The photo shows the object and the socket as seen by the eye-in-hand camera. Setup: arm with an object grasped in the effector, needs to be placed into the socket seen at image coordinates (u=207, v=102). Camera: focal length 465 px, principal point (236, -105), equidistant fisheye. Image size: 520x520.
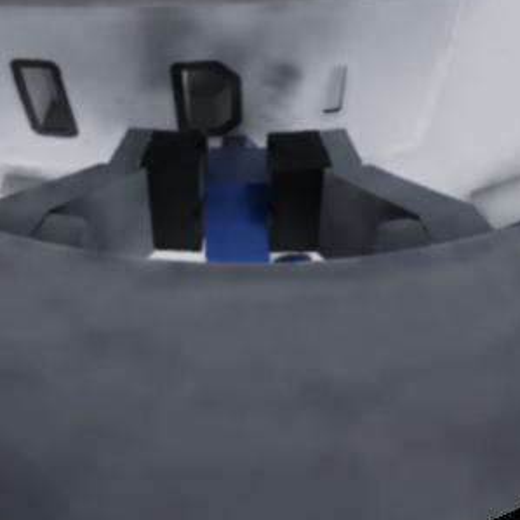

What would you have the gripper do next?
Tilt the object's tail end 4 degrees right and 25 degrees away from the camera, pivoting on its leading end. Shift the object 0.62 cm left and 1.91 cm towards the camera. Then guide it straight in.
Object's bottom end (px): (240, 169)
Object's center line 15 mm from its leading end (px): (239, 200)
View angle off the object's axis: 27 degrees
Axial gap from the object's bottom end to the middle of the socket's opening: 0.42 cm
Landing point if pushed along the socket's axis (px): (239, 156)
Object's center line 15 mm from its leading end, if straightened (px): (245, 220)
